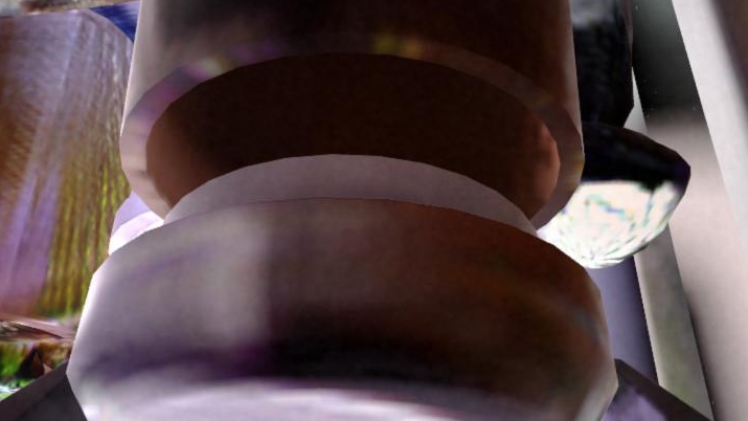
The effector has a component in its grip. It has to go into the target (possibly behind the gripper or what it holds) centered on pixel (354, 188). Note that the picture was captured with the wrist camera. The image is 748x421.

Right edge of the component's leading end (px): (535, 274)
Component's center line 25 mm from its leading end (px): (345, 411)

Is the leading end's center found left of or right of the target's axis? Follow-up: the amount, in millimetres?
Left, 0.2 mm
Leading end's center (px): (350, 269)

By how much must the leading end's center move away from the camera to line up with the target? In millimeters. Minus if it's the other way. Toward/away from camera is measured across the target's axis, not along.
-5.6

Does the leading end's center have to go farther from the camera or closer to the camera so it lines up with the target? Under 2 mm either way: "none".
Closer

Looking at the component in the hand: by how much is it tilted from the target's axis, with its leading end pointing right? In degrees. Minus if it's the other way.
0
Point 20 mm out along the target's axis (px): (351, 293)
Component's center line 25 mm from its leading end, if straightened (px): (346, 415)
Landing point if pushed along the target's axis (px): (352, 202)

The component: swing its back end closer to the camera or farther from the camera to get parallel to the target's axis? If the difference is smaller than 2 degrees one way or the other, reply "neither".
Farther
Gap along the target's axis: 13.3 mm
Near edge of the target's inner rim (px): (358, 51)
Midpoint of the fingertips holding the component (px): (346, 388)
